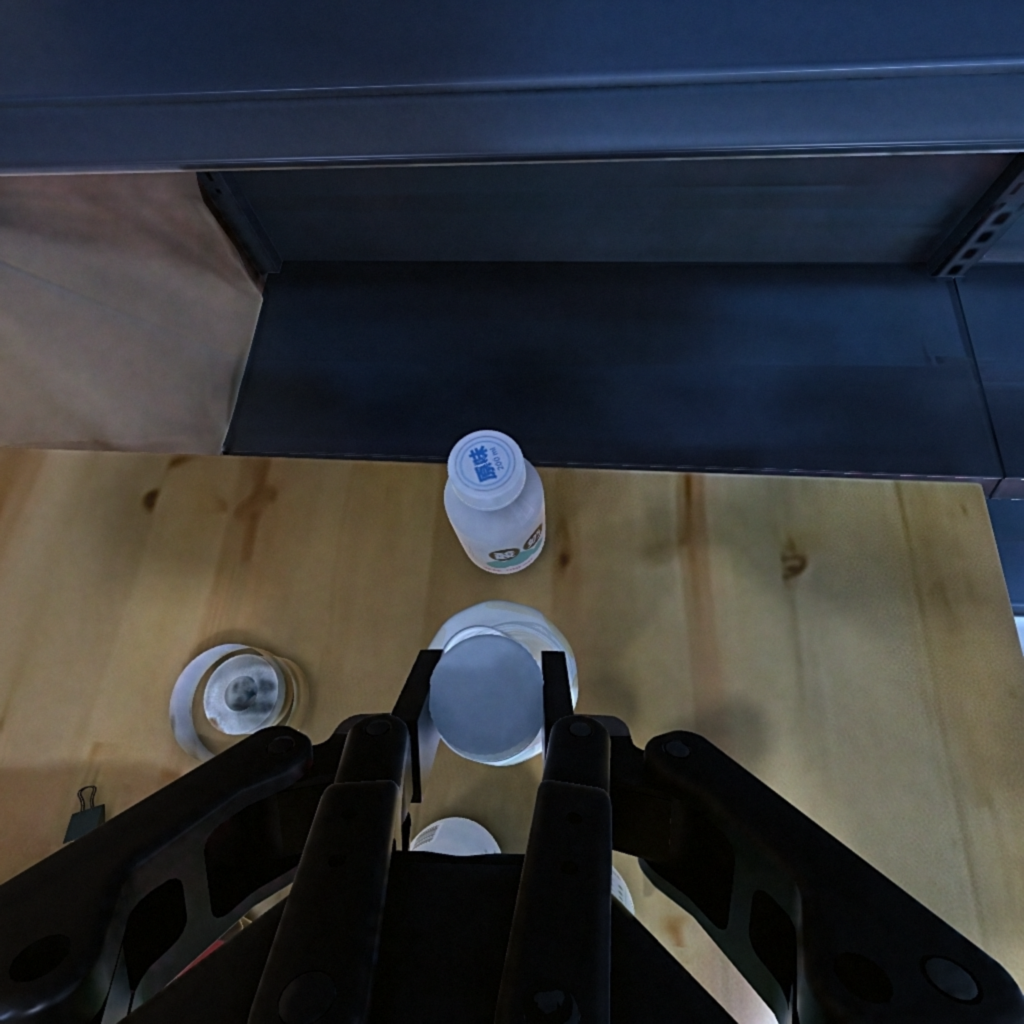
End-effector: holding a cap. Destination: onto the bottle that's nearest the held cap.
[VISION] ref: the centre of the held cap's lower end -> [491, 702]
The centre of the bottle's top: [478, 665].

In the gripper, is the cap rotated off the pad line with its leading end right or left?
right
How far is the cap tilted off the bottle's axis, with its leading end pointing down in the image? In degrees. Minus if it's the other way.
+9
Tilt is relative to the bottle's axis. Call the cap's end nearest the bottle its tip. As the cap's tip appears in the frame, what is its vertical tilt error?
Tip tilted down
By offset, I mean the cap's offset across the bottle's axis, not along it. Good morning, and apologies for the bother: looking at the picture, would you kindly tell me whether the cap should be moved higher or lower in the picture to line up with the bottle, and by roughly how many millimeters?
Higher, by 11.2 mm
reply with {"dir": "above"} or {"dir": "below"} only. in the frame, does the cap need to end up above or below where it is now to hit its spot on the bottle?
{"dir": "above"}
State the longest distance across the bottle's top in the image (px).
83
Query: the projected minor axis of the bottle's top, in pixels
78
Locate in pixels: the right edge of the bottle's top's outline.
[518, 664]
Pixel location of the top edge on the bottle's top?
[479, 624]
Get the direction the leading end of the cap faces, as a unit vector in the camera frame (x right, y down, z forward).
[0.06, 0.49, 0.87]
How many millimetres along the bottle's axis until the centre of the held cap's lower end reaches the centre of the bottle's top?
Hard to tell when looking along the axis: about 16 to 34 mm. A look from the side would help.
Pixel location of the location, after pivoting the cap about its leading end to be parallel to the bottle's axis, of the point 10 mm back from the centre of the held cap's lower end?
[487, 701]
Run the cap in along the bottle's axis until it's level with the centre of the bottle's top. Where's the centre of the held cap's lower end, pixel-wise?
[497, 703]
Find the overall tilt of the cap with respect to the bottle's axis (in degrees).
9
